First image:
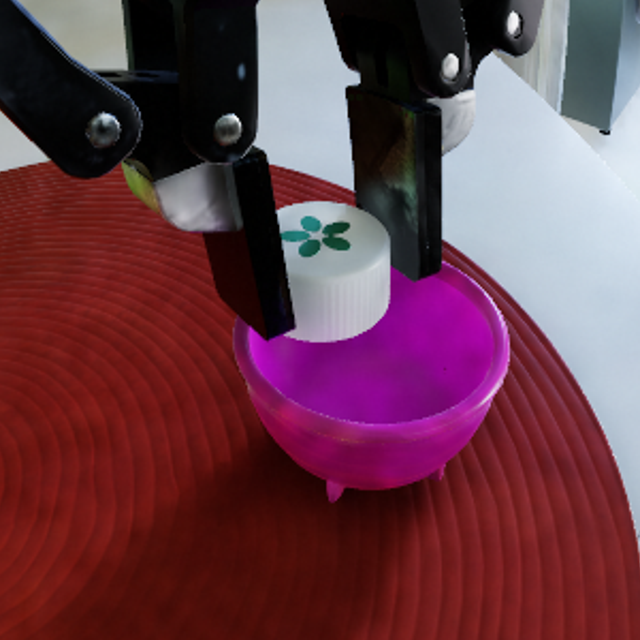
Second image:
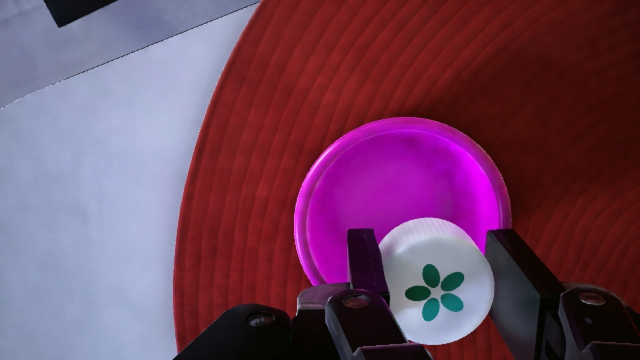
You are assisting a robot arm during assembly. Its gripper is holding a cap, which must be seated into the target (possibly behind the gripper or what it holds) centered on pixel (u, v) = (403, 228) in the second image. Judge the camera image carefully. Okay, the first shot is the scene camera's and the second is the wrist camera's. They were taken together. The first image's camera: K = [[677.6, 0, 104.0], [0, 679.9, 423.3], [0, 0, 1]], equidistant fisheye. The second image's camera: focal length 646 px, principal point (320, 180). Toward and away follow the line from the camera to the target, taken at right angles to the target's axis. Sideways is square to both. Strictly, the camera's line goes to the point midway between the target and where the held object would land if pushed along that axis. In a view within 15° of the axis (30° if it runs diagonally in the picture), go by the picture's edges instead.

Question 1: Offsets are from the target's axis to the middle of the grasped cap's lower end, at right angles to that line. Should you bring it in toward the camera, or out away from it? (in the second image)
In toward the camera

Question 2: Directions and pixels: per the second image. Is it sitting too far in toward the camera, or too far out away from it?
Too far out away from it

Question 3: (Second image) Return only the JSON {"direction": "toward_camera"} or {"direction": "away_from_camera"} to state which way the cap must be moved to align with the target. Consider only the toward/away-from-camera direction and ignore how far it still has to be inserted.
{"direction": "toward_camera"}
